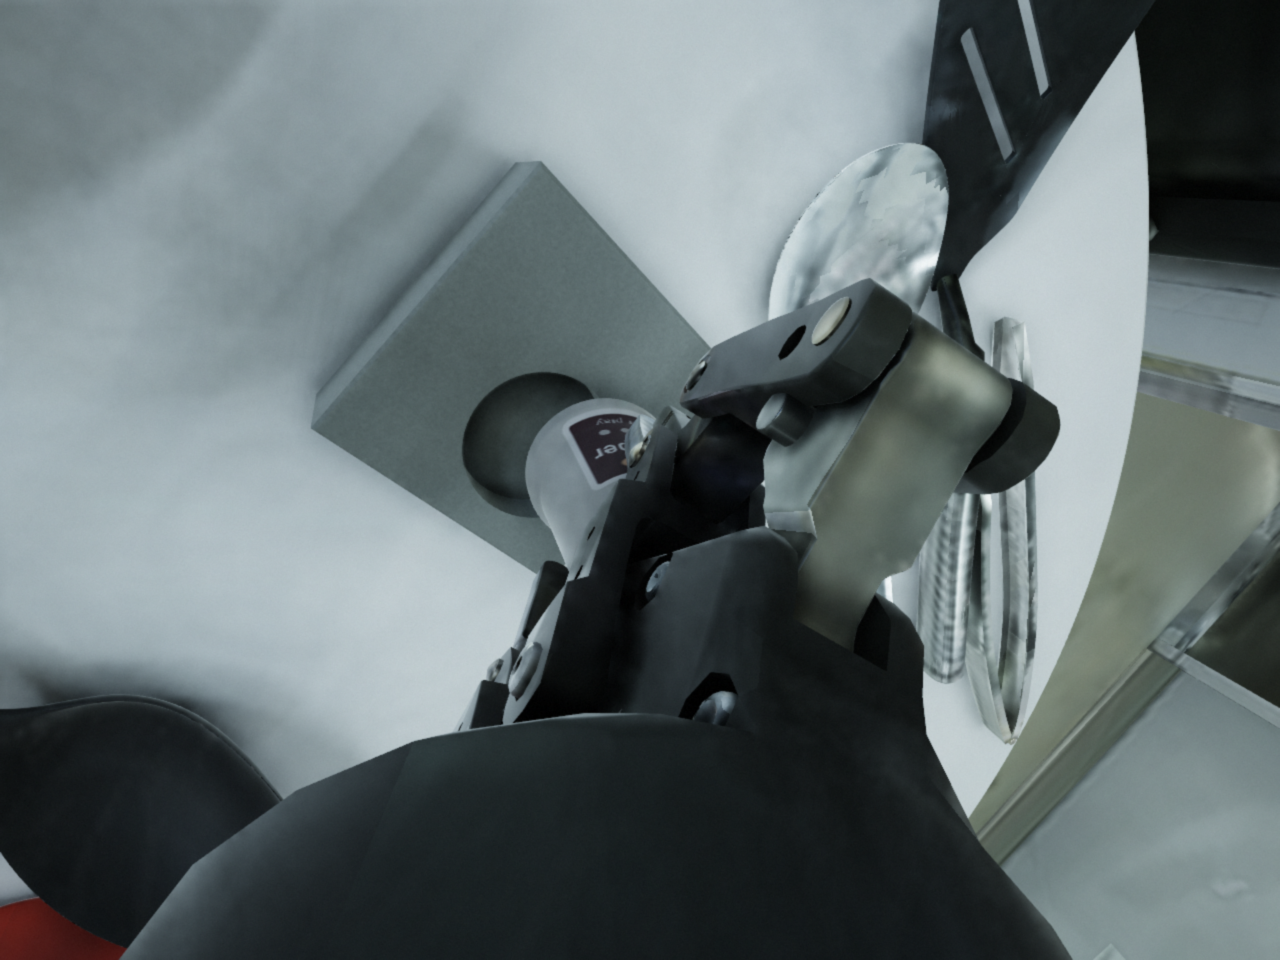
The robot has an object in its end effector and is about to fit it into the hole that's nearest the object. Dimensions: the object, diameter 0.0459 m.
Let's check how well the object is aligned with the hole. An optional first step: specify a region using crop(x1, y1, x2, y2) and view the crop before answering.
crop(380, 300, 770, 690)
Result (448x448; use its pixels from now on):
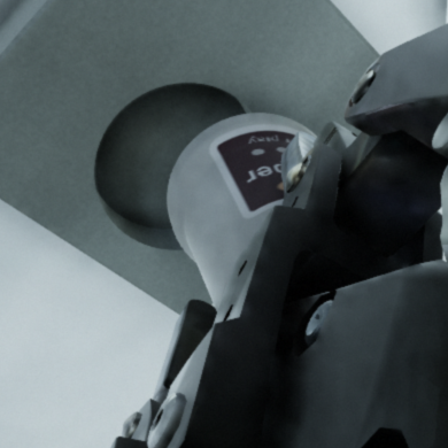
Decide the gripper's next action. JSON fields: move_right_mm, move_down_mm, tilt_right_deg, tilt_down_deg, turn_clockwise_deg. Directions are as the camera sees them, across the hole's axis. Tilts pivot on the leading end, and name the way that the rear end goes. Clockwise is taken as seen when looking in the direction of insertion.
{"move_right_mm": -15.6, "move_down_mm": -5.3, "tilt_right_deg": 6, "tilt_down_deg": -3, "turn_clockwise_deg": 0}
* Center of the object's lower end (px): [252, 193]
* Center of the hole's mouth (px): [185, 170]
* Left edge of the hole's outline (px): [94, 182]
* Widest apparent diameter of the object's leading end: 171 px
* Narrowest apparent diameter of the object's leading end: 152 px
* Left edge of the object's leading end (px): [165, 202]
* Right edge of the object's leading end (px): [335, 184]
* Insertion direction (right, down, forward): [-0.36, -0.39, 0.85]
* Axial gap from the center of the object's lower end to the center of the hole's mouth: 9.6 mm
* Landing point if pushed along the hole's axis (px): [241, 180]
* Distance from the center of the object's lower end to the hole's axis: 16.5 mm
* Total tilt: 6 degrees
